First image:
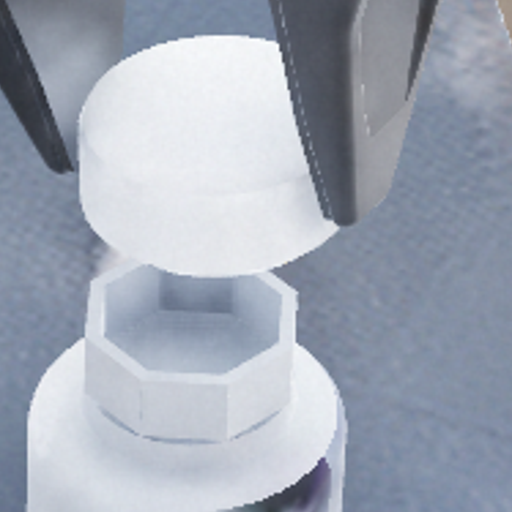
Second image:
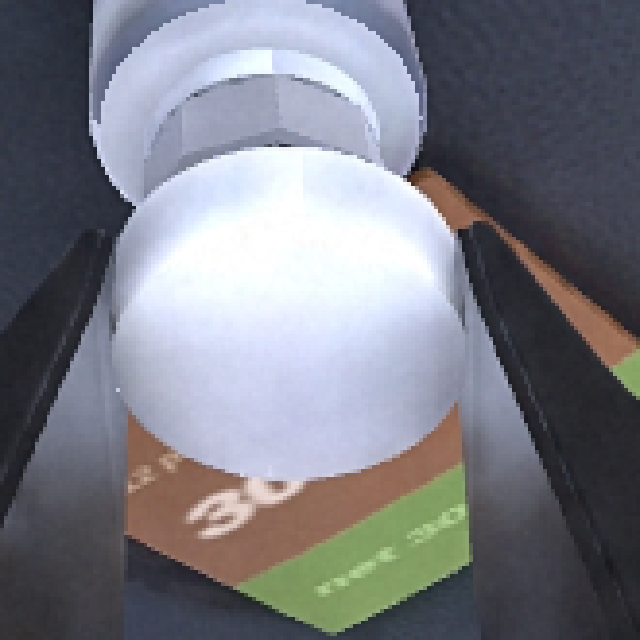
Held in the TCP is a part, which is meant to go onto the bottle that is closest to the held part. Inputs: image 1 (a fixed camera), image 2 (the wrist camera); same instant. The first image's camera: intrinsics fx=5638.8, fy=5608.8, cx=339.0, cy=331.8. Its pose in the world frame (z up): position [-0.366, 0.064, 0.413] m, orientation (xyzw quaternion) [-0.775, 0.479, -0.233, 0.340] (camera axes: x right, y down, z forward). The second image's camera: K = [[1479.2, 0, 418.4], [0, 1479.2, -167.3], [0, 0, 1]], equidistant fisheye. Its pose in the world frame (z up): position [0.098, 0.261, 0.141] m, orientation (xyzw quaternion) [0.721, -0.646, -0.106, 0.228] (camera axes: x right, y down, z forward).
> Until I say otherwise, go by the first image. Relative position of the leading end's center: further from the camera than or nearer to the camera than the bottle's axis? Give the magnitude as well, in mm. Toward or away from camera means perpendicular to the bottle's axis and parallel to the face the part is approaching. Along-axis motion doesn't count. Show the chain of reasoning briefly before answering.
The first image: leading end at (218, 202), bottle at (190, 313)
The second image: leading end at (286, 269), bottle at (270, 226)
Let g be the gap along the axis, d the offset away from the first image's camera, and s the offset to the right in the first image
s ≈ 2.4 mm
In the first image it looks 11.1 mm out along the axis: 0.75 g + 0.66 d = 11.1
In the second image it looks 3.5 mm out along the axis: 0.68 g - 0.7 d - 0.21 s = 3.5
Solving: g = 10.7 mm, d = 4.7 mm
So: further, 4.7 mm
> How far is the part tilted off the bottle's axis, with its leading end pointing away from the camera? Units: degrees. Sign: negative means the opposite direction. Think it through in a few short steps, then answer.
If it were straight, the part would be seen about 50° from end-on
It's seen about 53° from end-on
Its rear end leans 53 - 50 = 3° further from the camera, so its leading end points nearer to the camera
So: -3
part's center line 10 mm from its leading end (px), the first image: (216, 120)
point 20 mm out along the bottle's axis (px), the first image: (194, 158)
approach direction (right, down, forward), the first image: [-0.03, 0.75, 0.66]
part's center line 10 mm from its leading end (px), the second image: (288, 360)
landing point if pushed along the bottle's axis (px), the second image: (277, 181)
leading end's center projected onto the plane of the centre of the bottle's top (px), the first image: (216, 283)
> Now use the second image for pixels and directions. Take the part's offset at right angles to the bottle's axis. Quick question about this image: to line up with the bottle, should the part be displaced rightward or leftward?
It should be displaced leftward.
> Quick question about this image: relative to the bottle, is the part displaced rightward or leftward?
It's displaced rightward.
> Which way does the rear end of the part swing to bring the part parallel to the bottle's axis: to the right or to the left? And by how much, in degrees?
right, 3°
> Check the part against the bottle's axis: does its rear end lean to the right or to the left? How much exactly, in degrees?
left, 3°
